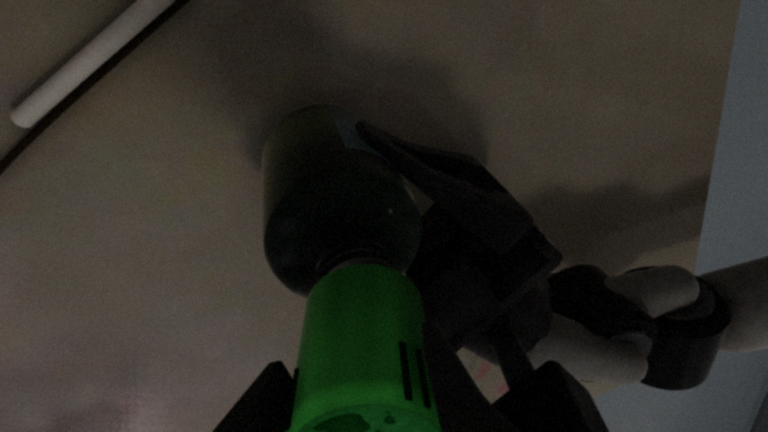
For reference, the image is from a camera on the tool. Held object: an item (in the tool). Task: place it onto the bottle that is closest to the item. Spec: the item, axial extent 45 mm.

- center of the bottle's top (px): x=359, y=289
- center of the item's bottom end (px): x=364, y=310
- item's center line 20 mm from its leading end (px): x=365, y=361
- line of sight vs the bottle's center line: 45°
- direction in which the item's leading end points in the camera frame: [-0.06, -0.50, 0.87]
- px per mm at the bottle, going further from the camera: 2.2
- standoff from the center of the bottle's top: 7.8 mm
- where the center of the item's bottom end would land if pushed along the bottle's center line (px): x=359, y=292
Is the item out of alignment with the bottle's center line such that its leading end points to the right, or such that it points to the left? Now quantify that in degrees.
right, 10°
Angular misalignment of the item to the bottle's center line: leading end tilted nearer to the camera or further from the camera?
further
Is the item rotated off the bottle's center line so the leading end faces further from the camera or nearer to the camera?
further
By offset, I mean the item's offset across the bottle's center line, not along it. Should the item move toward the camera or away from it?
toward
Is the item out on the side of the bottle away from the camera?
Yes
